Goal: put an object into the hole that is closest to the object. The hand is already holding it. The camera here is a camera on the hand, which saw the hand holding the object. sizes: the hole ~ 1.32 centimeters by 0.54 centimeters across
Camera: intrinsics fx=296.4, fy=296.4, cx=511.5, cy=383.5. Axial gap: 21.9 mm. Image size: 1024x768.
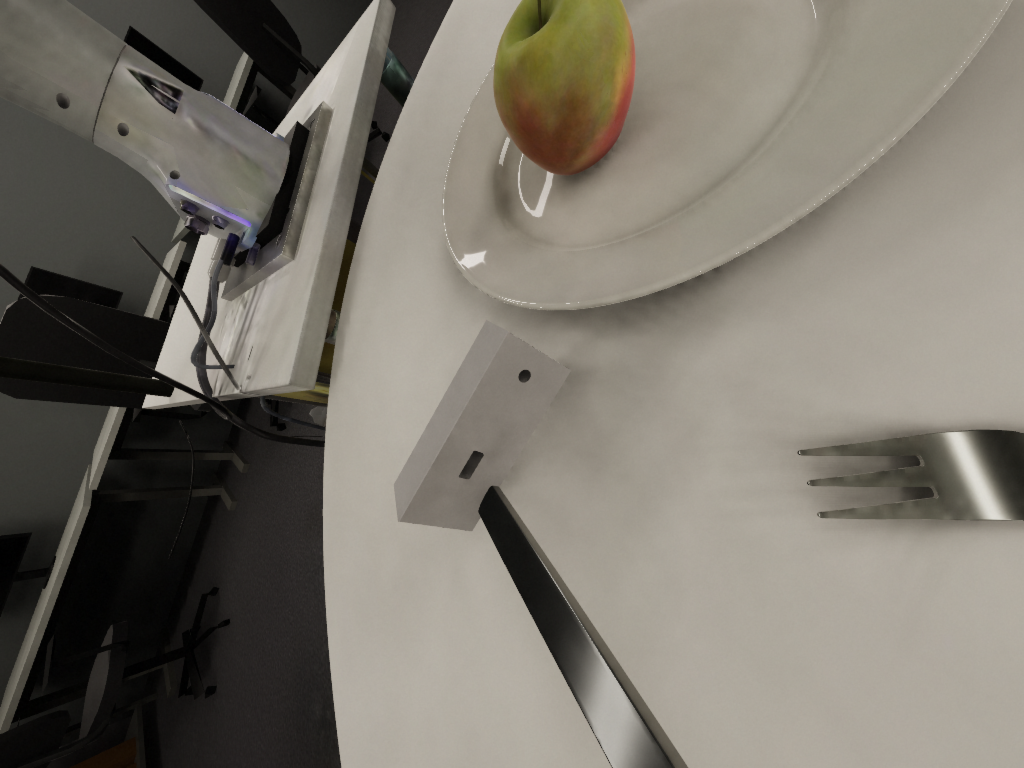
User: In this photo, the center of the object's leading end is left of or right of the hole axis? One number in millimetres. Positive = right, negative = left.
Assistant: 0.0
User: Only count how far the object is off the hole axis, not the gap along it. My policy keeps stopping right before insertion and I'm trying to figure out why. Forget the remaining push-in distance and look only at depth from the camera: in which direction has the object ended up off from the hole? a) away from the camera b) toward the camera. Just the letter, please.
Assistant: b
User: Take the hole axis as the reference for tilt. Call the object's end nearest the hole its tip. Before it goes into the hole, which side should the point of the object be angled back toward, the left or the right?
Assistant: It should be angled back toward the right.
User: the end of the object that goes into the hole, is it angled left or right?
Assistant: left
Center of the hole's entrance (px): (471, 465)
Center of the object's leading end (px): (487, 497)
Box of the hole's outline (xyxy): [458, 450, 484, 479]
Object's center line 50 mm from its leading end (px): (585, 657)
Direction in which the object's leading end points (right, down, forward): [-0.47, -0.34, 0.82]
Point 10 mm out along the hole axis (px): (479, 480)
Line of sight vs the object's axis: 47°
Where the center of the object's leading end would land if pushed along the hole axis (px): (469, 461)
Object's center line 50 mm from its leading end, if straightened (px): (572, 667)
